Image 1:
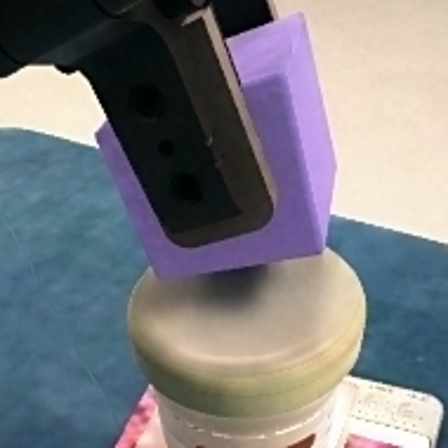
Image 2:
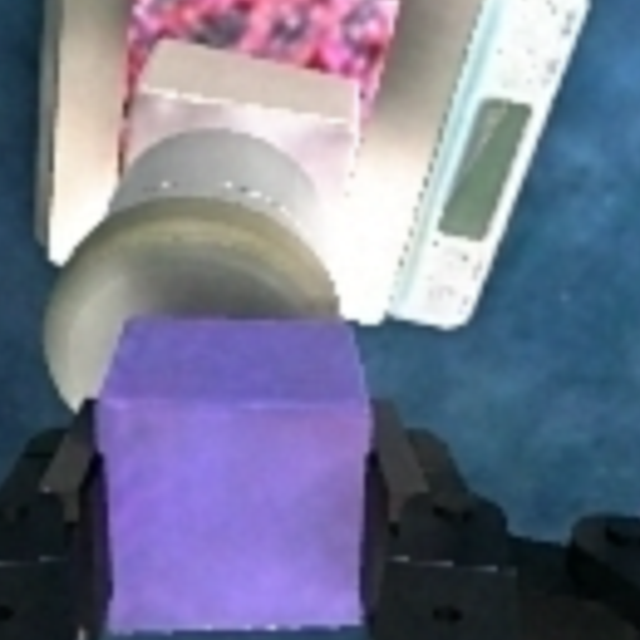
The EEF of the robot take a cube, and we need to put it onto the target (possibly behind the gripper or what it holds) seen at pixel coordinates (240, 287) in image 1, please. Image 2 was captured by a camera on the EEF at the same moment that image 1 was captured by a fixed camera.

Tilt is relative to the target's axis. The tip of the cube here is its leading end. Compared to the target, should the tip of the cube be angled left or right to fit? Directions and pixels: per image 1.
Left.

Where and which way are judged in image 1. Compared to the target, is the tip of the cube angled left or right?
Right.

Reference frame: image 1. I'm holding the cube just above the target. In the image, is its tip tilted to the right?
Yes

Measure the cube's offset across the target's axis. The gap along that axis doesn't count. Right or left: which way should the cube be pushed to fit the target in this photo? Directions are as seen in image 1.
It should be pushed to the left.

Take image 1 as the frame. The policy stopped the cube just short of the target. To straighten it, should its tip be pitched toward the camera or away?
Its tip should be pitched away from the camera.

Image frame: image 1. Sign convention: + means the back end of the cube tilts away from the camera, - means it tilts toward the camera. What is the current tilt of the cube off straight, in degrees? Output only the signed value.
+7.1

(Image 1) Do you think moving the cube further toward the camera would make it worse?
No
